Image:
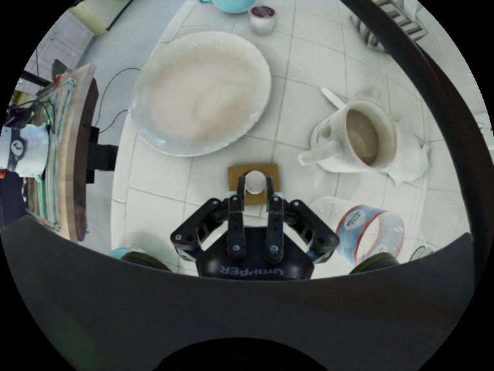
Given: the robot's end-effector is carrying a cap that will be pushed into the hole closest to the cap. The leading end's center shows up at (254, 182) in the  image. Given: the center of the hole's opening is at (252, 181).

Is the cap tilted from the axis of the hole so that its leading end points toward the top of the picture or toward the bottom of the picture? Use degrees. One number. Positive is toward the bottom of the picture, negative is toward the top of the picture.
7
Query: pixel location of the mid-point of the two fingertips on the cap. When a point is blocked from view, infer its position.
(255, 183)
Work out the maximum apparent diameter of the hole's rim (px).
23 px
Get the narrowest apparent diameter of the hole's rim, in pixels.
23 px
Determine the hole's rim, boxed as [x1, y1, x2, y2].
[240, 170, 263, 193]
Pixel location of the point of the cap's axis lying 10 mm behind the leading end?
(255, 182)
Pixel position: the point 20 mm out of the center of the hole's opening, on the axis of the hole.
(252, 182)
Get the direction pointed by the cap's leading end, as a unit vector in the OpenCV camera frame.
[0.02, 0.08, 1.00]
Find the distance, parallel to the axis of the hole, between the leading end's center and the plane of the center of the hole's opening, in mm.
Hard to tell from nearly end-on: probably 6 to 30 mm. A look from the side would settle it.
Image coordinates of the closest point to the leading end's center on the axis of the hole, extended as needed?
(253, 182)
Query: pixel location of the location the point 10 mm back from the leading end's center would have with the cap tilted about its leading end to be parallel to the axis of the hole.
(255, 183)
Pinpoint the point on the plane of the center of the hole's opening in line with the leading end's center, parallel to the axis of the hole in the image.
(253, 182)
